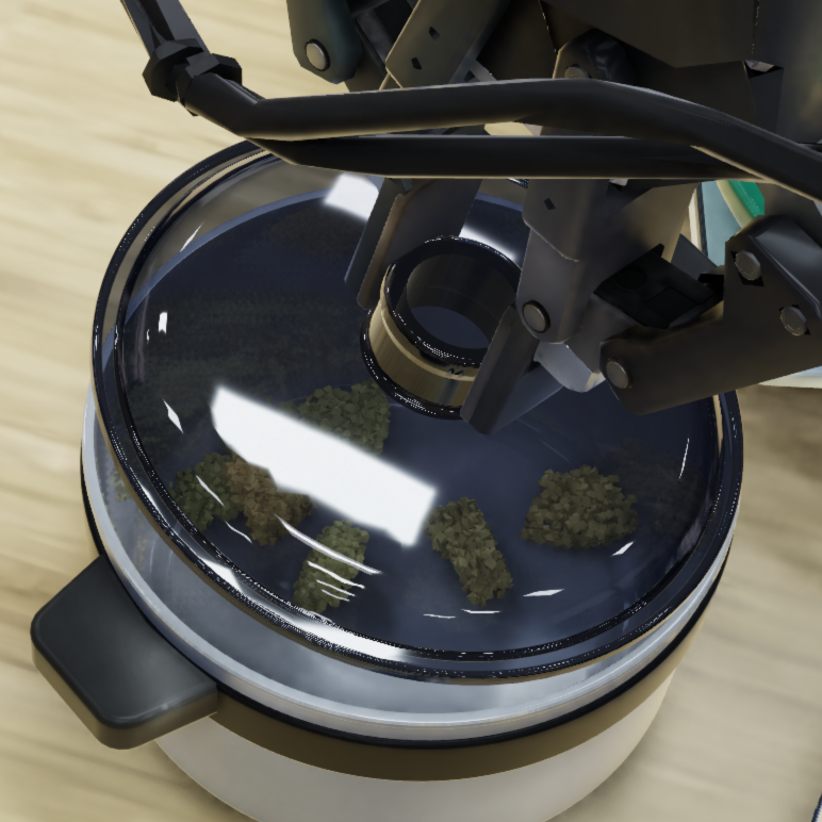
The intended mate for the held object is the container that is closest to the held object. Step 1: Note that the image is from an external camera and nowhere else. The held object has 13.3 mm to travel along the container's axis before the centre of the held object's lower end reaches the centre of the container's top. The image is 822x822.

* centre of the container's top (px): [414, 434]
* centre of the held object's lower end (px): [421, 389]
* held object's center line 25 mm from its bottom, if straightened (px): [433, 306]
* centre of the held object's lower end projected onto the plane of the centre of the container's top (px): [415, 430]
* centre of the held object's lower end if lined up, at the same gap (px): [420, 392]
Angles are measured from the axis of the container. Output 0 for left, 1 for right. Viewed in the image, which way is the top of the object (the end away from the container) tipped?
1
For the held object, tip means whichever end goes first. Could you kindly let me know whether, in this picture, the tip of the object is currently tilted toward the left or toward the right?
The tip is tilted toward the left.
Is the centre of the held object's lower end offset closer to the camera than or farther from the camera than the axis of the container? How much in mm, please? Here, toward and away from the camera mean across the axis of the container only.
farther, 0.8 mm
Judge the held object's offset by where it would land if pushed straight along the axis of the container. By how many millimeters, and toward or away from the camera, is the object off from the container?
0.8 mm away from the camera.
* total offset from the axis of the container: 0.9 mm
